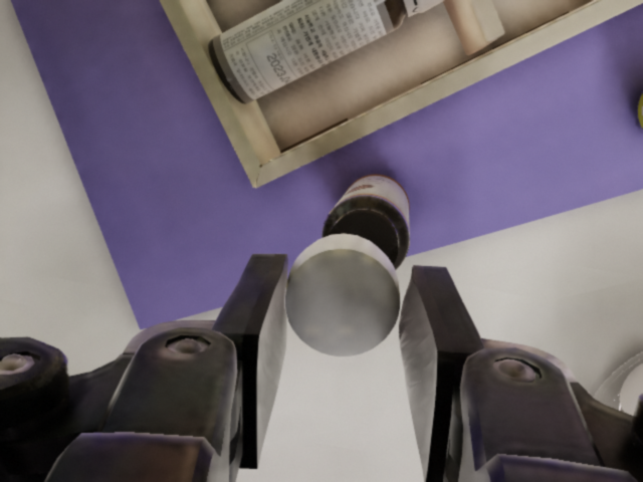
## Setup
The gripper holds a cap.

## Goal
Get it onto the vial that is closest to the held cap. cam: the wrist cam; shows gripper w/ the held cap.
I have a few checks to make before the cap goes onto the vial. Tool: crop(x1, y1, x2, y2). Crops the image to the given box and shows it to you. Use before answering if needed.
crop(230, 200, 420, 390)
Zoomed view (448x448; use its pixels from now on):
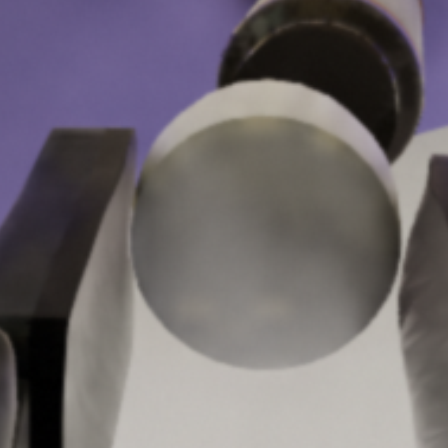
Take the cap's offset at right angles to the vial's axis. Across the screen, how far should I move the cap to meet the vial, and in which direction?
1.9 mm to the right
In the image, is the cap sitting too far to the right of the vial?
No
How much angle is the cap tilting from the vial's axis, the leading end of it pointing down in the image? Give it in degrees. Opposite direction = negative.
-1
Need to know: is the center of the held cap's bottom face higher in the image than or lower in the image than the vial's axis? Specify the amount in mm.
0.7 mm lower
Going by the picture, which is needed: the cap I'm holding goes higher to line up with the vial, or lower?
higher
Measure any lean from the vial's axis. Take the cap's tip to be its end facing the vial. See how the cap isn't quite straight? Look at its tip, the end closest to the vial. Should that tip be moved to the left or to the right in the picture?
Right
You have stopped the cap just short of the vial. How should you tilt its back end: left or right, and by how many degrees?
Left, 5°
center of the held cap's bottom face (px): [267, 194]
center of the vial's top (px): [312, 112]
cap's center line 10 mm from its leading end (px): [264, 231]
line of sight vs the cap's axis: 18 deg
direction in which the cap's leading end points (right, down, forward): [0.06, -0.23, 0.97]
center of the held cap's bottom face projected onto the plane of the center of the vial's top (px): [294, 118]
